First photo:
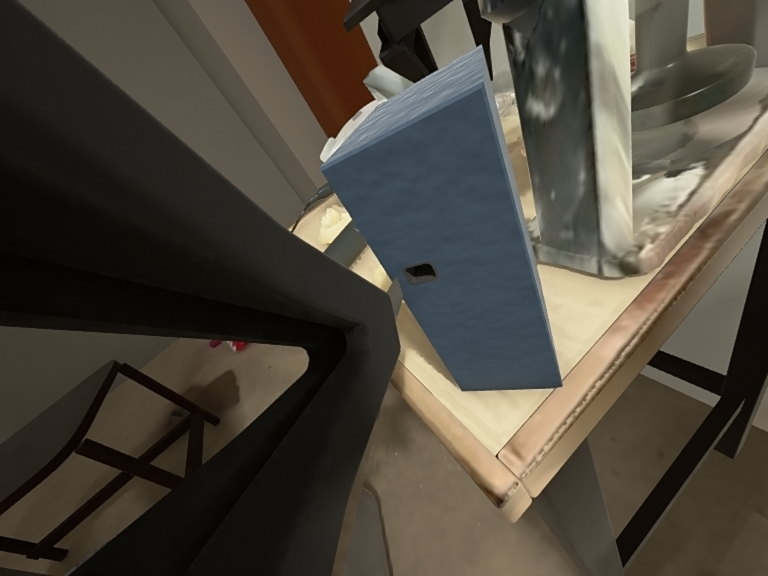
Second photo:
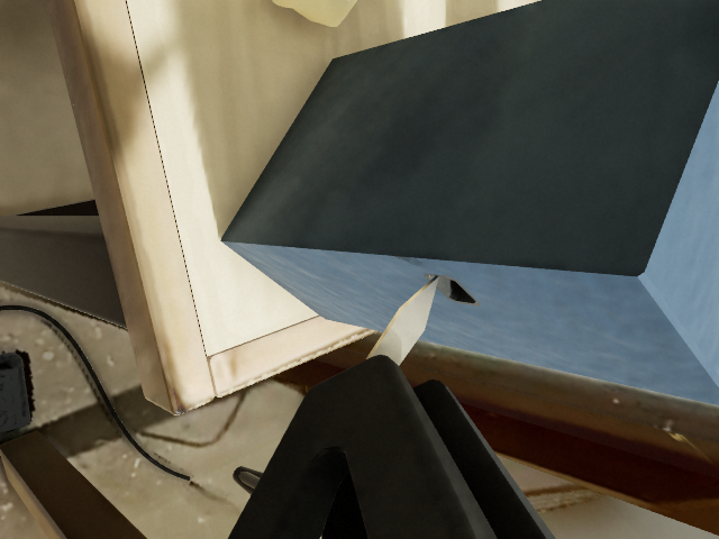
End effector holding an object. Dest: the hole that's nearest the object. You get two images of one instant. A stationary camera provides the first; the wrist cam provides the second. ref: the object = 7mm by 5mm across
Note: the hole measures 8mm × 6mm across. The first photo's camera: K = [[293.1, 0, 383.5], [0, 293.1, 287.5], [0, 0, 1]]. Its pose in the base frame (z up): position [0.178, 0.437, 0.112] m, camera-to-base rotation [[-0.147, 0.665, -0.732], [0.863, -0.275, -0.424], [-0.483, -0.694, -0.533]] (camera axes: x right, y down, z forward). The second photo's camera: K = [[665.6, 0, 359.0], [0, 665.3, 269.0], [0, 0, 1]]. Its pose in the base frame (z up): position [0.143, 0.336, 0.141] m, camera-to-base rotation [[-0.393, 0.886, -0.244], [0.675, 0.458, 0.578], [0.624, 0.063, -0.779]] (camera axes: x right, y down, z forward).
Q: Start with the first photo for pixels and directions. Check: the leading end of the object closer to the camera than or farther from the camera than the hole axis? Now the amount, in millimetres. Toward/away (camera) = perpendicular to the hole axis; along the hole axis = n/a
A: Farther, 2 mm
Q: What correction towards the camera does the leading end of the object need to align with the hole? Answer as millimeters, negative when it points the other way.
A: 2
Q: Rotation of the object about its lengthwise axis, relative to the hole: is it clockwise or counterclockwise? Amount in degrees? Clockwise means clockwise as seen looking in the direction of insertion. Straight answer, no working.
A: 0°
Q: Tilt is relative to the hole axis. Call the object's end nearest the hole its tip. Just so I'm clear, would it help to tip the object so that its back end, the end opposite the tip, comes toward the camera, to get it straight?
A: Yes
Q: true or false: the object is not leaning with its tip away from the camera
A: true
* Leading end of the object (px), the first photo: (397,275)
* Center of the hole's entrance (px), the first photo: (420,273)
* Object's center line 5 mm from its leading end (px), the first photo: (394,288)
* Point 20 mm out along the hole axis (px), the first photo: (409,329)
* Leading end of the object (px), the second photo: (437,276)
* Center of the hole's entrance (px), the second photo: (452,289)
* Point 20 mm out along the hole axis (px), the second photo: (399,398)
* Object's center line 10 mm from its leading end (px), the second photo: (403,328)
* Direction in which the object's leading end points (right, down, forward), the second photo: [0.55, -0.80, 0.25]
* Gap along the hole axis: 1 mm
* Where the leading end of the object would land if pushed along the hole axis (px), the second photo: (440,270)
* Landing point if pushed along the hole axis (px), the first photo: (398,273)
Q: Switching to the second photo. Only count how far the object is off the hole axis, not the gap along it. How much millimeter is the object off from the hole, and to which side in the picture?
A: 3 mm to the left
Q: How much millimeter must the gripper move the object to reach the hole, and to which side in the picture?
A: 3 mm to the right
